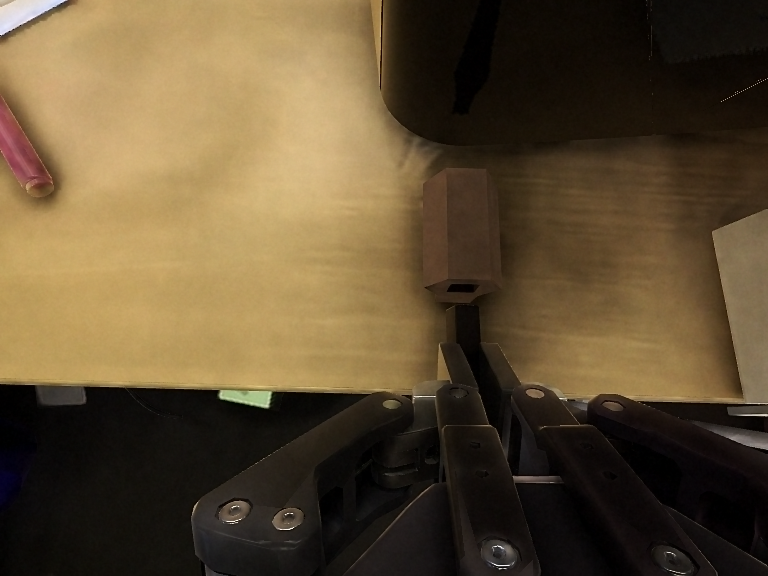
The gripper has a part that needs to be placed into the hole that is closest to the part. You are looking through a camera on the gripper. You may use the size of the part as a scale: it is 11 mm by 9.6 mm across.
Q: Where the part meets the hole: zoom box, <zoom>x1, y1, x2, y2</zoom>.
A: <zoom>400, 260, 510, 370</zoom>
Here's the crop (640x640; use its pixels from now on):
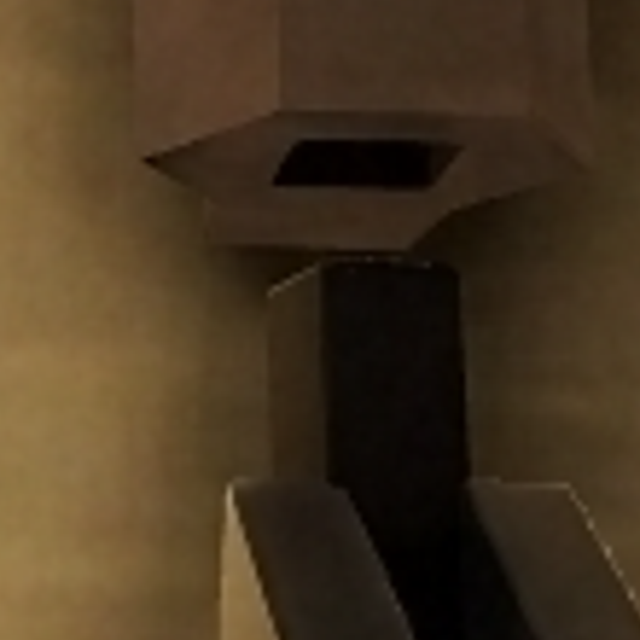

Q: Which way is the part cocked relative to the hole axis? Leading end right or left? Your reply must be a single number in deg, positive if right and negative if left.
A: -1

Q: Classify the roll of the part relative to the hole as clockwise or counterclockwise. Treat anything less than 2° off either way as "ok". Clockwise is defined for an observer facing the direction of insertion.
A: Clockwise

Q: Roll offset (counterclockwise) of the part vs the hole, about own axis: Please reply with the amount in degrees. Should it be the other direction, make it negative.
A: -13
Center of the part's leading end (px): (359,274)
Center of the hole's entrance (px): (365,165)
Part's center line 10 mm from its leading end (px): (366,427)
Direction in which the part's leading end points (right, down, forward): [0.00, -0.97, 0.25]
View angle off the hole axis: 75°
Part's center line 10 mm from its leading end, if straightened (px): (363,427)
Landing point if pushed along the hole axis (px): (357,165)
